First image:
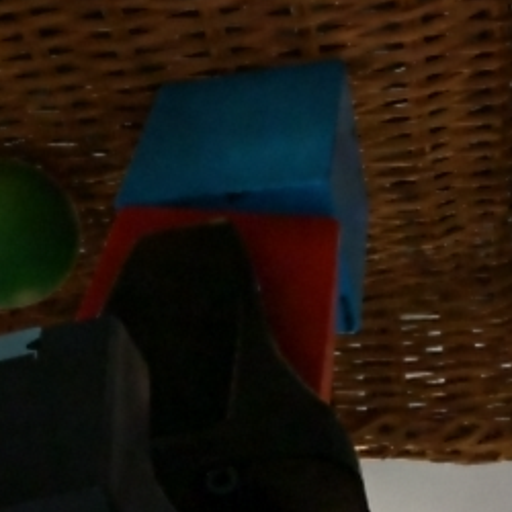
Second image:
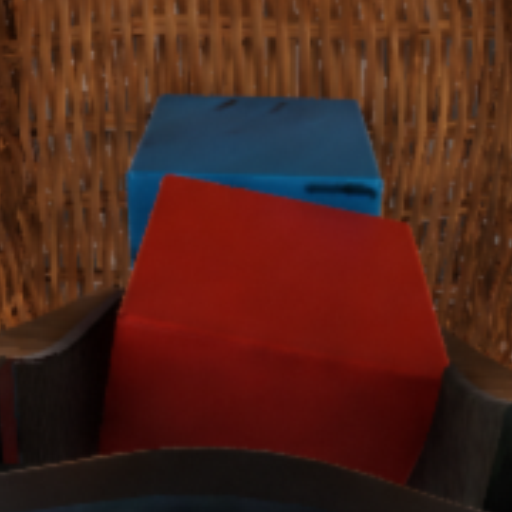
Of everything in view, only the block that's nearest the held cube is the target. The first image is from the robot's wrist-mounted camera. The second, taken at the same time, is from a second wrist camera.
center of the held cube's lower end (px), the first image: (235, 285)
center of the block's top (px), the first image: (243, 273)
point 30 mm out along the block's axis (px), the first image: (222, 372)
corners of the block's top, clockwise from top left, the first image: (110, 204), (329, 181), (361, 335), (178, 343)
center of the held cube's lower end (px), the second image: (262, 301)
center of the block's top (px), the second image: (251, 287)
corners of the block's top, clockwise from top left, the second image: (123, 172), (385, 179), (360, 386), (136, 377)
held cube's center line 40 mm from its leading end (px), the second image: (254, 434)
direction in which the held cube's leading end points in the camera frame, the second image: [0.11, -0.45, 0.89]
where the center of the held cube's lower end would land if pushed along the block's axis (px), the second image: (262, 297)
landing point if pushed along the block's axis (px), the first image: (236, 281)
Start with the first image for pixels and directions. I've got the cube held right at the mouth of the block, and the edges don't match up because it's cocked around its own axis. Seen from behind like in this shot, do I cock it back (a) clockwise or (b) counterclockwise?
b
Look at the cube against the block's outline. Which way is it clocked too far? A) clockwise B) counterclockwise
A
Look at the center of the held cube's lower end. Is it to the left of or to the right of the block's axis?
left
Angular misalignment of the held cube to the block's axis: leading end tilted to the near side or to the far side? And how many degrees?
0°
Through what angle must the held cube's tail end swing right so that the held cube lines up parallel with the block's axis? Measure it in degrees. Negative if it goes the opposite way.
0
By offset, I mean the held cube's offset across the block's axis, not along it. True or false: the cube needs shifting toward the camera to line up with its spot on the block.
True
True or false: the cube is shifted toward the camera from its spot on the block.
False
